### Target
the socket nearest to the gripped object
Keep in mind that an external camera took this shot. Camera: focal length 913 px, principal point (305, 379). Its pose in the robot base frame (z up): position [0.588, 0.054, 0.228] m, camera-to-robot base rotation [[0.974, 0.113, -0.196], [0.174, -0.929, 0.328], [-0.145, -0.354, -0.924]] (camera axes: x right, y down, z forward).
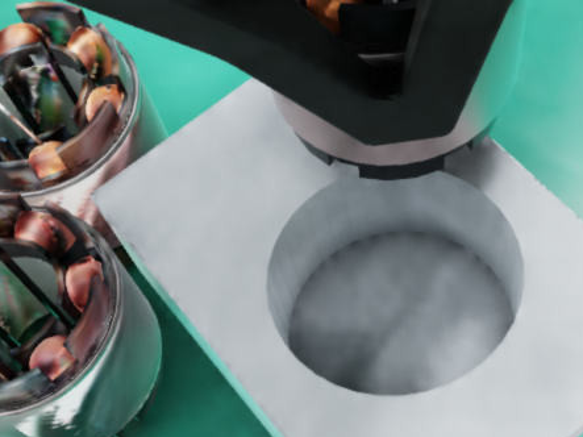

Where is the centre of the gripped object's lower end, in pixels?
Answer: (393, 85)
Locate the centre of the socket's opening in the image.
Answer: (392, 274)
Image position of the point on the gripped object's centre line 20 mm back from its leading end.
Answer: (388, 6)
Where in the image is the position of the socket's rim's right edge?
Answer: (523, 260)
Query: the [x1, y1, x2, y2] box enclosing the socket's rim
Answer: [266, 165, 523, 395]
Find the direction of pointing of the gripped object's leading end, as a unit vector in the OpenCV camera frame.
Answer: [0.13, 0.35, 0.93]
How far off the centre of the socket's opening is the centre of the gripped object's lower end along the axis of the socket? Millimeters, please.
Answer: 9.3 mm
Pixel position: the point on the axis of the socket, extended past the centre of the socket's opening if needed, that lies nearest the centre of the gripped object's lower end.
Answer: (389, 250)
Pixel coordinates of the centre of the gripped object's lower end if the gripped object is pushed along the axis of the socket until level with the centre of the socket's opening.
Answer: (396, 116)
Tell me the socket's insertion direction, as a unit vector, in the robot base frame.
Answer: [0.00, 0.00, -1.00]
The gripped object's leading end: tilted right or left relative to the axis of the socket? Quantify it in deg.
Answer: Left, 1°
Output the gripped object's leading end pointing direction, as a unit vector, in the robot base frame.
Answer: [-0.02, 0.00, -1.00]
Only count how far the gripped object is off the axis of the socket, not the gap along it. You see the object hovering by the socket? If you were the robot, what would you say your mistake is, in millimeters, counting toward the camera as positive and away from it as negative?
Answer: -34.1 mm
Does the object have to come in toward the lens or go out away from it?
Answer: in
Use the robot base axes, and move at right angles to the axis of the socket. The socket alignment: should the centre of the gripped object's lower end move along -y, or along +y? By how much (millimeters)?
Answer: -y, 34.0 mm
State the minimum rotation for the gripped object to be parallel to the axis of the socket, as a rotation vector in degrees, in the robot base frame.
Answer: [0, -1, 0]
